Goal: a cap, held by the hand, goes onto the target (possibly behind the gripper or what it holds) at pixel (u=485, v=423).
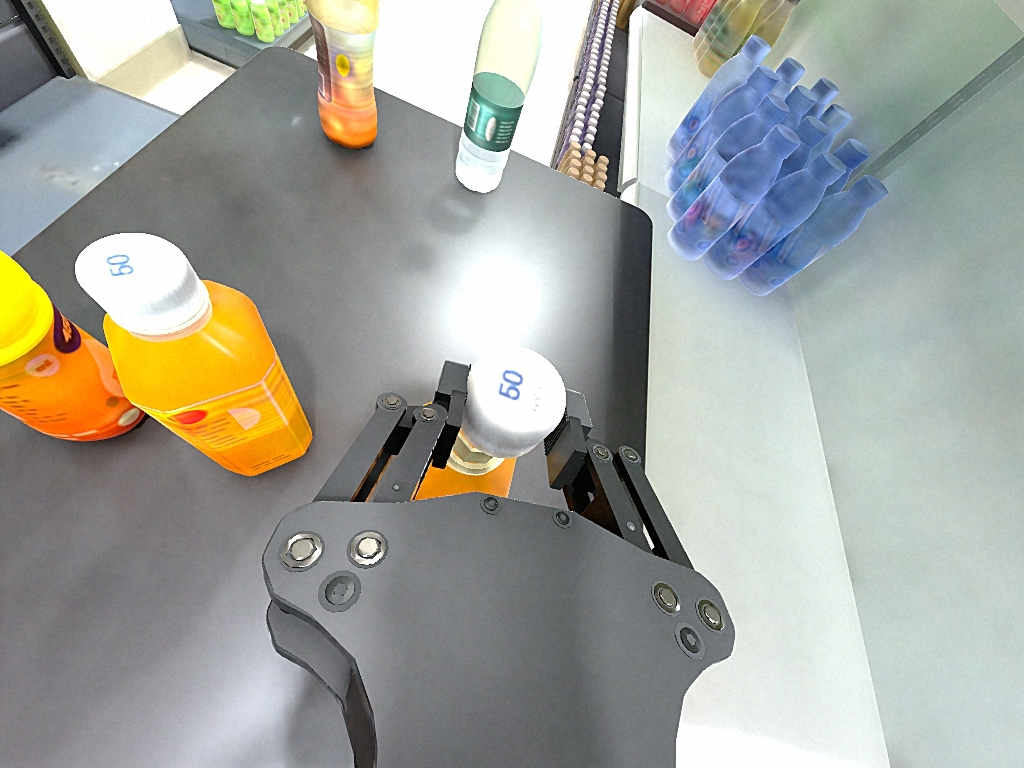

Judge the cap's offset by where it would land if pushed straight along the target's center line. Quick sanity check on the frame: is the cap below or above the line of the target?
Below
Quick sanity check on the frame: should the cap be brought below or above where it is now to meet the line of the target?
Above
